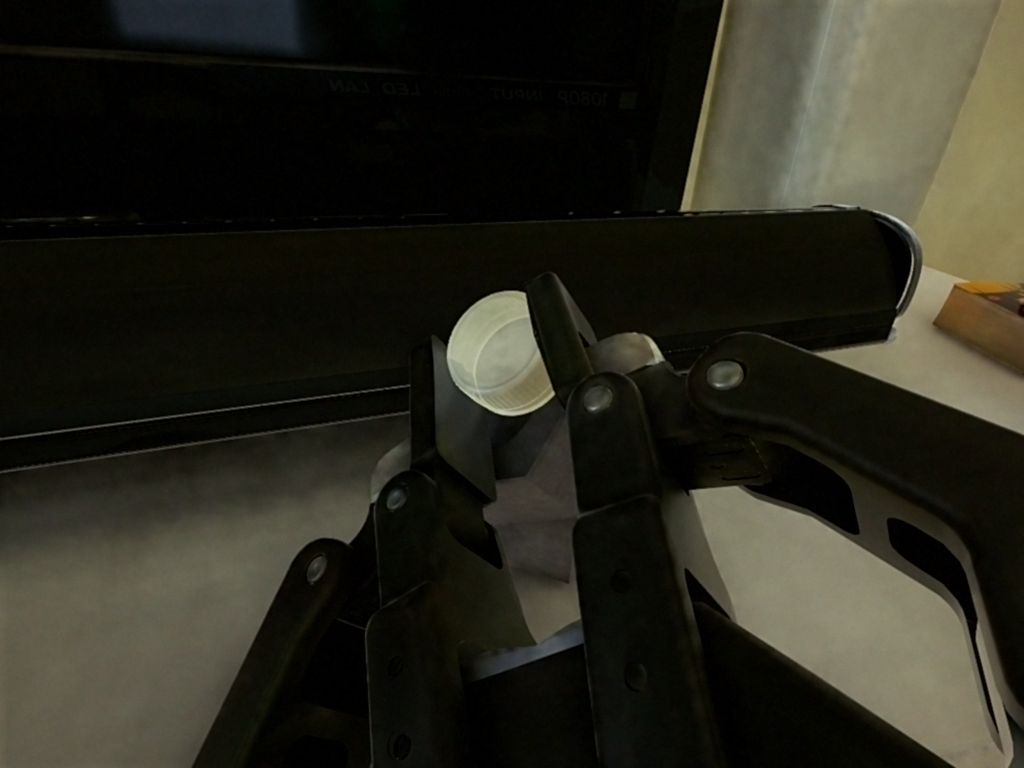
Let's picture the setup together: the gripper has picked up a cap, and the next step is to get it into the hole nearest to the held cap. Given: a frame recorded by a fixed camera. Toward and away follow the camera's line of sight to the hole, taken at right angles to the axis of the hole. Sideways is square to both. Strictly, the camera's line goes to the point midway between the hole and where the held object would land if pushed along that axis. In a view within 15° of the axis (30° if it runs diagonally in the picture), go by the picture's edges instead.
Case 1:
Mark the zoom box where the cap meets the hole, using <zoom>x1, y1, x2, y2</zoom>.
<zoom>380, 200, 680, 500</zoom>
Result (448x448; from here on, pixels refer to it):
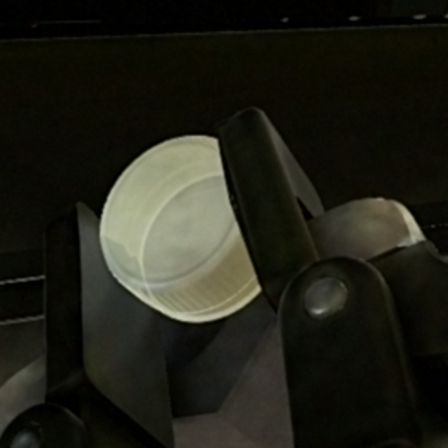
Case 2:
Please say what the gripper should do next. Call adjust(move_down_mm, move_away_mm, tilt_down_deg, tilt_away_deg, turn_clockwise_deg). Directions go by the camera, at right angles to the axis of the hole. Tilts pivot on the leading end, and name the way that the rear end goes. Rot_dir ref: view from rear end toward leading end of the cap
adjust(12.2, 4.4, -4, 9, 0)
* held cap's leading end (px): [209, 244]
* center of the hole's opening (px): [162, 300]
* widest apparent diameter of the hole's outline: 167 px
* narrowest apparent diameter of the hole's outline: 118 px
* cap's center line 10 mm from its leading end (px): [179, 218]
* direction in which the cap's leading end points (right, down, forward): [0.46, 0.37, 0.81]
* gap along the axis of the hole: 5.9 mm
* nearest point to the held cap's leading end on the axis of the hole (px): [143, 284]
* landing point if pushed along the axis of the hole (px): [226, 262]
